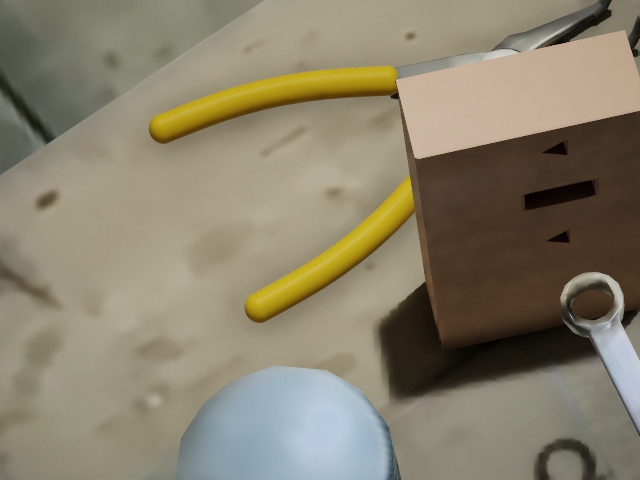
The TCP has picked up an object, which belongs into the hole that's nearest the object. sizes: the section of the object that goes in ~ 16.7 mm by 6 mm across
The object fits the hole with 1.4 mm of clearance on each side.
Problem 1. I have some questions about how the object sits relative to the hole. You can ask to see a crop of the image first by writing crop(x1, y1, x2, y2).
crop(270, 110, 640, 480)
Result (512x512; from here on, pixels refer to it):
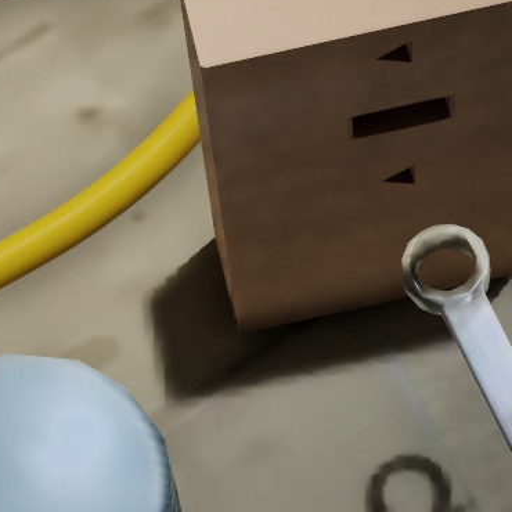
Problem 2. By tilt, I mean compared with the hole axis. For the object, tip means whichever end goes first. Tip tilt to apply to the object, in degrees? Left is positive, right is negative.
-10°
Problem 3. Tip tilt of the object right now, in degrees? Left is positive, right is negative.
+10°
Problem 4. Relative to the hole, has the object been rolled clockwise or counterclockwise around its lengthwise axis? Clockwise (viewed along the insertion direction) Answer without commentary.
counterclockwise
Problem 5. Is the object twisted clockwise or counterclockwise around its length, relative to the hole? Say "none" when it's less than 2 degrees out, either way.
counterclockwise
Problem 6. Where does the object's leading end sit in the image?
(428, 234)
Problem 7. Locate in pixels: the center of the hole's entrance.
(401, 117)
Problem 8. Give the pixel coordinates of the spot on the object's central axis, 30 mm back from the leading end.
(495, 364)
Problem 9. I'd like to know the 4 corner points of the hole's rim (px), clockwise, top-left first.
(351, 117), (450, 95), (450, 118), (353, 139)
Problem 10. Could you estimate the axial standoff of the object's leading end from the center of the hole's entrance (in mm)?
26.1 mm
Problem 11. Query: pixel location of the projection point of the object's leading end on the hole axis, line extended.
(433, 233)
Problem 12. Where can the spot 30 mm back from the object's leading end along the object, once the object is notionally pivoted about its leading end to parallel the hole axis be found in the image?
(467, 374)
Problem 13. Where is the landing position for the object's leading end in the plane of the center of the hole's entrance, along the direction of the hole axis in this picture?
(396, 119)
